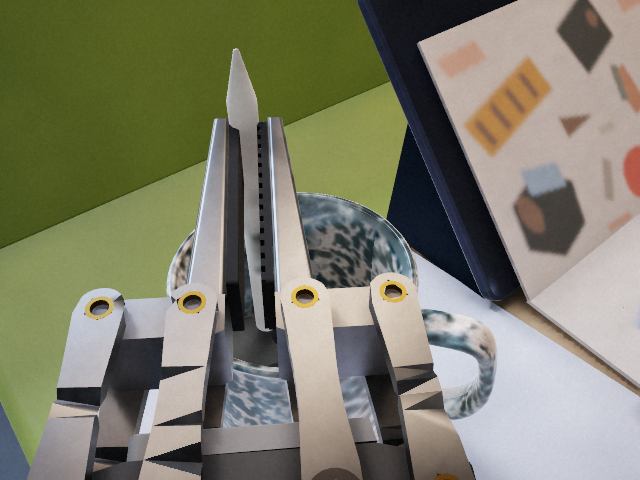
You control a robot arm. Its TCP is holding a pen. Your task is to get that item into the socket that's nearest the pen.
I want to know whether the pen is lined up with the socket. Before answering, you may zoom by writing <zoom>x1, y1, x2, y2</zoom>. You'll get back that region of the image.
<zoom>210, 260, 320, 370</zoom>
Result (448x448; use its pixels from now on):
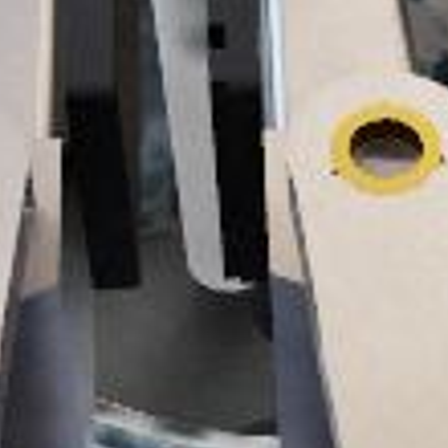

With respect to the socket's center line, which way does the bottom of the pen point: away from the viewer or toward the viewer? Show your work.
If it were straight, the pen would be seen about 39° from end-on
It's seen about 36° from end-on
Its top leans 39 - 36 = 3° toward the viewer, so its bottom points away from the viewer
So: Away

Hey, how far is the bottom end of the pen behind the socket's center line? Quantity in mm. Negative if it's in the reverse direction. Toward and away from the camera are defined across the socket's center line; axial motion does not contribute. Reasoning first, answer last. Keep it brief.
Bottom at (232, 266), socket at (314, 301)
Gap along the axis ≈ 2.0 mm
Pushed straight in, it lands at (233, 277)
Its miss has a component of 32.5 px away from the viewer
Scale that way ≈ 7.43 px/mm
Offset = 32.5 / 7.43 = 4.4 mm
So: 4.4

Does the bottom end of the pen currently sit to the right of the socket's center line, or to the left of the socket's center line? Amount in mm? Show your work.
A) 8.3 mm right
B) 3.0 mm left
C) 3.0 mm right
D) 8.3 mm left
Bottom at (232, 266), socket at (314, 301)
Gap along the axis ≈ 2.0 mm
Pushed straight in, it lands at (233, 277)
Its miss has a component of 78.2 px to the left
Scale that way ≈ 9.46 px/mm
Offset = 78.2 / 9.46 = 8.3 mm
So: D
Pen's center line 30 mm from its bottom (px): (211, 85)
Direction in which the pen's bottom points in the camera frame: [0.00, 0.69, 0.73]
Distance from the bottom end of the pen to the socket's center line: 9.3 mm
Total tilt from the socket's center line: 4 deg
